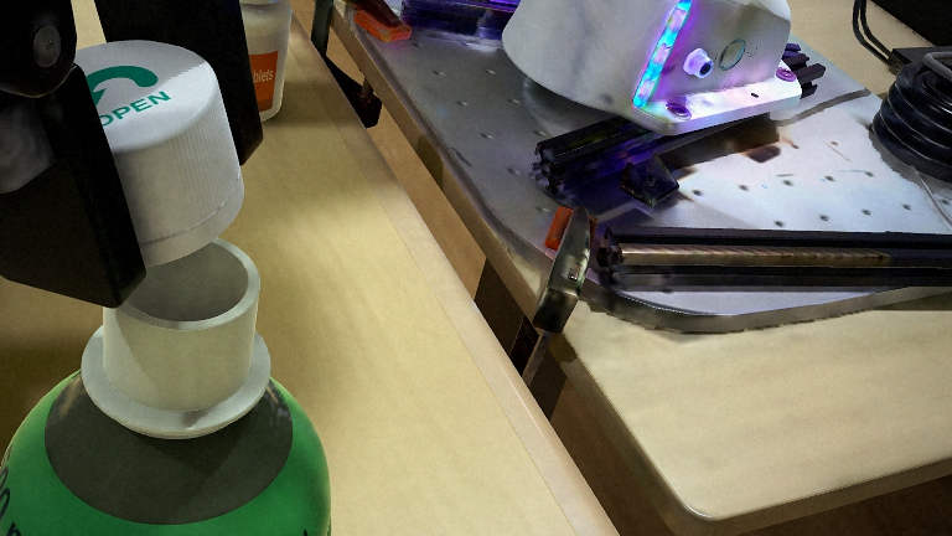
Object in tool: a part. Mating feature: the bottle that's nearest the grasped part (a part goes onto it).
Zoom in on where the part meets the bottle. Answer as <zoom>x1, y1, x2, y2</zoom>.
<zoom>0, 20, 450, 470</zoom>
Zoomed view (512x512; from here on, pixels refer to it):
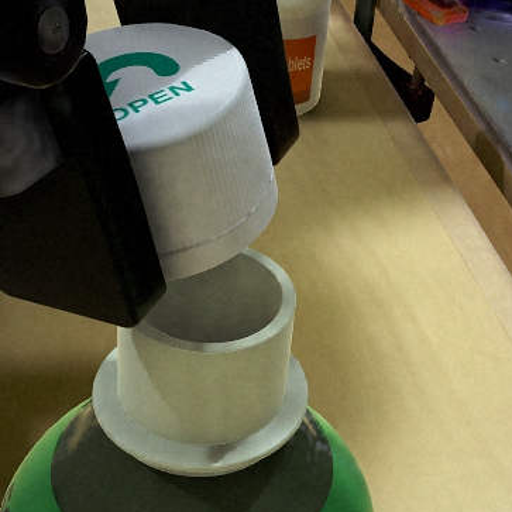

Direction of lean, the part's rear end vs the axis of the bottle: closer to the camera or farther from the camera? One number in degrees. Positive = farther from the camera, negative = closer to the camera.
-2

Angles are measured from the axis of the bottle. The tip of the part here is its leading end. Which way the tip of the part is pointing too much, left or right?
It points too much to the right.

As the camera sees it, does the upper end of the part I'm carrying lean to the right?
No

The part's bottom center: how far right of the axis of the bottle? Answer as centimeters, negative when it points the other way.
-0.63

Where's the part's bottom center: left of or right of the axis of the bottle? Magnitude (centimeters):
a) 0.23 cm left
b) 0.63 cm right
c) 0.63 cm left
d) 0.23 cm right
c

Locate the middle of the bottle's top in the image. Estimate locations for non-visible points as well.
(208, 292)

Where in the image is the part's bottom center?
(165, 208)

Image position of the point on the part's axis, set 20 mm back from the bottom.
(128, 86)

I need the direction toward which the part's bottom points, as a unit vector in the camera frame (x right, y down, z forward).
[0.01, 0.73, 0.69]

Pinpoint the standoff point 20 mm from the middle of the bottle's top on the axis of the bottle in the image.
(214, 181)

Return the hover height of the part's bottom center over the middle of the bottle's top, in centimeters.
1.43 cm

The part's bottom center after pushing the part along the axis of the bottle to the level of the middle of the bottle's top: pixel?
(163, 287)

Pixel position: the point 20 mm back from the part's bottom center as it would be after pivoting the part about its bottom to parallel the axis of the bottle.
(168, 83)
